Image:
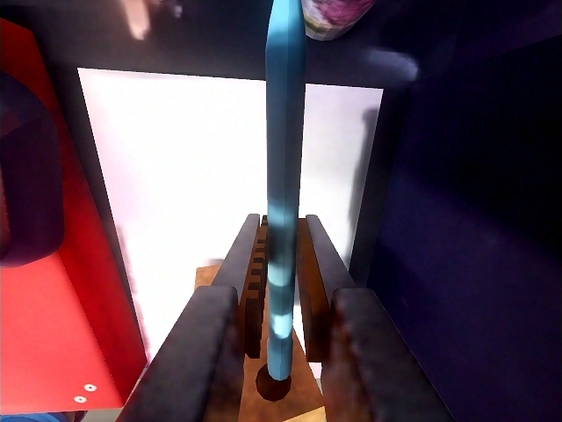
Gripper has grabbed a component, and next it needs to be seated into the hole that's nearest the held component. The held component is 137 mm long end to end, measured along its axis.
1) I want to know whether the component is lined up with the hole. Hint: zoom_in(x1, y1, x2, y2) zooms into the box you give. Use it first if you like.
zoom_in(200, 280, 330, 410)
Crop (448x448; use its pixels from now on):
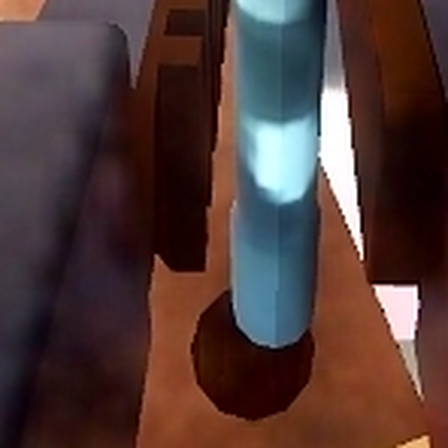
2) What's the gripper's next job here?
Tilt the component's rear end 3° to the far side, pivoting on its leading end. Shift the component 3 mm left and 2 mm to the near side. Then slide it straight in.
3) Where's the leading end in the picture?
(274, 307)
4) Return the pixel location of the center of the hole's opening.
(253, 346)
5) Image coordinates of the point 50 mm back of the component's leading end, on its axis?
(280, 16)
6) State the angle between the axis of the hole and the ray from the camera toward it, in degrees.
31°
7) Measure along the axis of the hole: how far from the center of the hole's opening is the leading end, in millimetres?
4 mm
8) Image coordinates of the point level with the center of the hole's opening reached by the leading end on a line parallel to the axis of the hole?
(273, 328)
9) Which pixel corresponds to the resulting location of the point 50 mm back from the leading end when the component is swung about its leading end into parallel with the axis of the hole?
(288, 1)
